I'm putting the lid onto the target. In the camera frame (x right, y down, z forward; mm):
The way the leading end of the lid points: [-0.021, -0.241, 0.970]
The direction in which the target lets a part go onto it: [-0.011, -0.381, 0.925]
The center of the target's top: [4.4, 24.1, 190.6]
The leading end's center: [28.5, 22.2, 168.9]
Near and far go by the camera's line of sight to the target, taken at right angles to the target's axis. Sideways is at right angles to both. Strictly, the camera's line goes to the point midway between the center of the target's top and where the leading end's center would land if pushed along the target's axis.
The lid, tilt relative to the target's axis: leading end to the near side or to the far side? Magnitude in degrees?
8 degrees to the far side
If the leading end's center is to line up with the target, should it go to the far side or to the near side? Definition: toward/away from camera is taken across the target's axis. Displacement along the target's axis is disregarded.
far side
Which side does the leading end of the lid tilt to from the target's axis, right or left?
left
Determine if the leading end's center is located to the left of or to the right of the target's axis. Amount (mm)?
25.4 mm right
